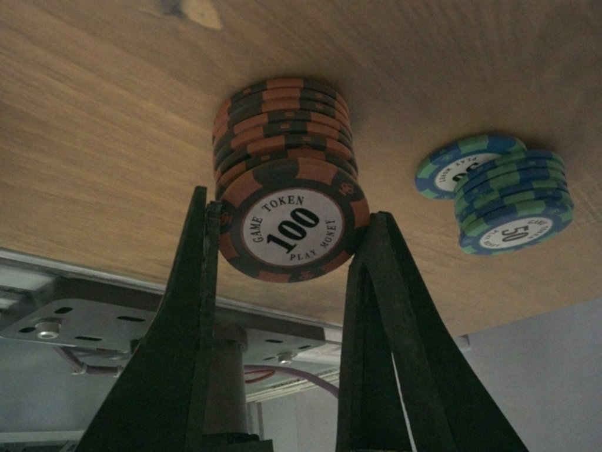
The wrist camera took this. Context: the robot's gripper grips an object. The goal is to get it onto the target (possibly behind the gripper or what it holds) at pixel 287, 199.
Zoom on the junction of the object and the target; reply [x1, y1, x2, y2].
[150, 50, 440, 340]
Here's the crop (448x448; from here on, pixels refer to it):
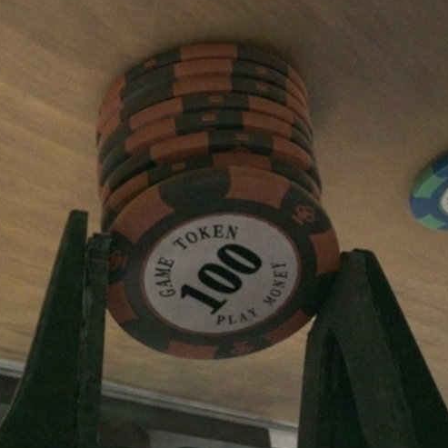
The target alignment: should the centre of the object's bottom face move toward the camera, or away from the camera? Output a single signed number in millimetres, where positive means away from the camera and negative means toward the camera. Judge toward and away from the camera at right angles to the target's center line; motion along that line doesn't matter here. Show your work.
Leading end at [219, 265], target at [213, 231]
Gap along the axis ≈ 10.0 mm
Pushed straight on, it lands at [212, 213]
Its miss has a component of 17.8 px toward the camera
Scale that way ≈ 2.77 px/mm
Offset = 17.8 / 2.77 = 6.4 mm
Answer: 6.4
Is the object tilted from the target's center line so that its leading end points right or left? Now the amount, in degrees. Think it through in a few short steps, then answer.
Leading end at [219, 265]
10 mm back along its center line: [226, 305]
If it were straight, that would be at [226, 320]
The difference has a component of 1.9 px right
At about 6.28 px/mm, that's 1.9 / 6.28 = 0.3 mm
Its back end leans asin(0.3 / 10) = 2° that way, so its leading end points left
Answer: 2° left
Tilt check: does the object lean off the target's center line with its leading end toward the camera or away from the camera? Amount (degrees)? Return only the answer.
23° away
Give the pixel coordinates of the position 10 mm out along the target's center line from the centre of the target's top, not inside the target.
[219, 281]
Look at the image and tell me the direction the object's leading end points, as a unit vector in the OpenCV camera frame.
[-0.13, -0.65, 0.75]
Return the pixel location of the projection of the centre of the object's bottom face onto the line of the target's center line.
[219, 281]
